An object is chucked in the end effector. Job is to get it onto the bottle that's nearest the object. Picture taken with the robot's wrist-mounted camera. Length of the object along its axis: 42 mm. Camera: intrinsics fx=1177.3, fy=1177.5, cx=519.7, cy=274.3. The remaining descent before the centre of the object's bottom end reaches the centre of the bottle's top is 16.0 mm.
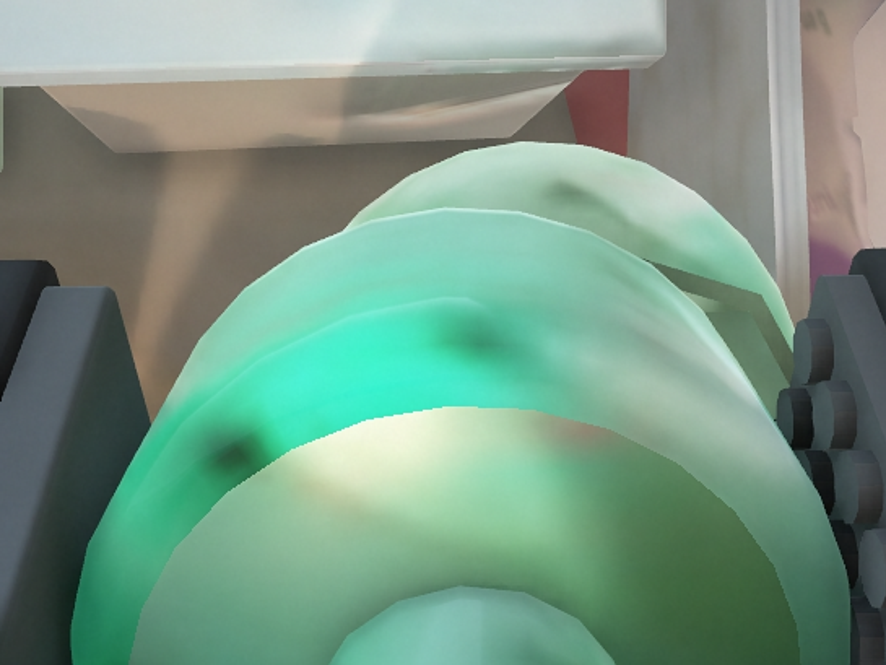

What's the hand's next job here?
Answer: Tilt the object's back end 6 degrees to the right and 20 degrees toward the top of the picture, pivoting on its leading end. Move the object 15.2 mm to the right. Then slide it straight on.
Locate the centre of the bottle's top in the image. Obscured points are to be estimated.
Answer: (647, 449)
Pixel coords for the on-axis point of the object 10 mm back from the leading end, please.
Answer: (466, 601)
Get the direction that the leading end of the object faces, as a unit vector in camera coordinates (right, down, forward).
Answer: [-0.06, -0.31, 0.95]
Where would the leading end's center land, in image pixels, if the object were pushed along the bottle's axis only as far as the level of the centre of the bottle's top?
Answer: (433, 463)
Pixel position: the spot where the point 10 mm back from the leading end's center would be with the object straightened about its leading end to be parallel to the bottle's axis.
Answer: (492, 529)
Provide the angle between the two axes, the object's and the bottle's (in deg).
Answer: 21 degrees
